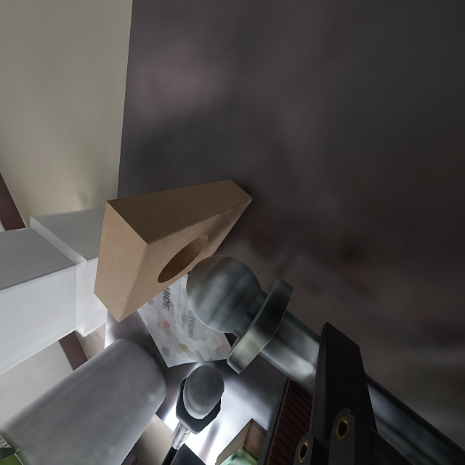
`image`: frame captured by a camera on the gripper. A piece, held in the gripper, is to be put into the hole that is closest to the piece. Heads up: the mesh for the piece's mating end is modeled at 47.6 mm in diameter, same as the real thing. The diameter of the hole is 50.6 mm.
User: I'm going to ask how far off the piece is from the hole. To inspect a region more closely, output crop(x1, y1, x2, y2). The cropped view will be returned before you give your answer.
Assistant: crop(100, 190, 350, 440)
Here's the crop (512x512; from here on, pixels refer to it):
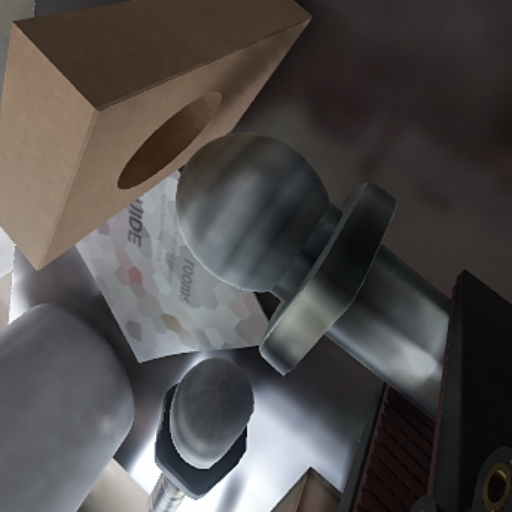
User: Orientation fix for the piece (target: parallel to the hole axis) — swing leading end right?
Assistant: Yes
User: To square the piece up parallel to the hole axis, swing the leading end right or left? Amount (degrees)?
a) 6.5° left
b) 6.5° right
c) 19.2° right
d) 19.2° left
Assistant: b
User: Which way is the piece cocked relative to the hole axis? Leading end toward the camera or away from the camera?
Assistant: Away
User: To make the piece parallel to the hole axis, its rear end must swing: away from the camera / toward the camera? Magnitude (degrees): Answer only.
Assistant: Away, 6.7°
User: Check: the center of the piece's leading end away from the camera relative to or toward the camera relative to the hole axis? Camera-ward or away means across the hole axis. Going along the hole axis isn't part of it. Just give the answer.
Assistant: Away
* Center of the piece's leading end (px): [193, 159]
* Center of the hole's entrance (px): [173, 140]
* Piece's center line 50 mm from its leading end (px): [293, 239]
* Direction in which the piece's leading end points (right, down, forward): [-0.80, -0.55, 0.25]
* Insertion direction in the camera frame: [-0.72, -0.67, 0.17]
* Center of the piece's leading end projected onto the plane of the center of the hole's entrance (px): [178, 143]
